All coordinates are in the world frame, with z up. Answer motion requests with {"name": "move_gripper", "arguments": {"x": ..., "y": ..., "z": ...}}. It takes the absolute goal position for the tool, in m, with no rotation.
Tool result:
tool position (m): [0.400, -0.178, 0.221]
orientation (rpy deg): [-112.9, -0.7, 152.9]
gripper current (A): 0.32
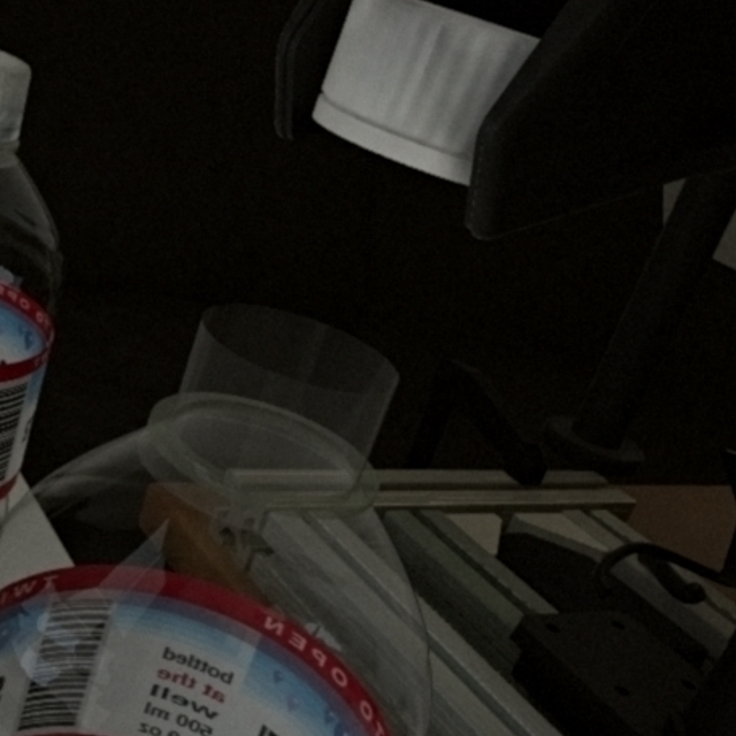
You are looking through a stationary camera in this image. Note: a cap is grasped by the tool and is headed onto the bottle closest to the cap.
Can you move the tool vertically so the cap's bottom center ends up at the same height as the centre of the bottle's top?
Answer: {"name": "move_gripper", "arguments": {"x": 0.400, "y": -0.178, "z": 0.183}}
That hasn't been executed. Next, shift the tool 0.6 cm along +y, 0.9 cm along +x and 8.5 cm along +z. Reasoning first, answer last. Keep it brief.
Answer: Now at [0.400, -0.178, 0.221]
Move by [0.009, 0.006, 0.085]
x: 0.400 + 0.009 = 0.409
y: -0.178 + 0.006 = -0.172
z: 0.221 + 0.085 = 0.306
=> {"name": "move_gripper", "arguments": {"x": 0.409, "y": -0.172, "z": 0.306}}
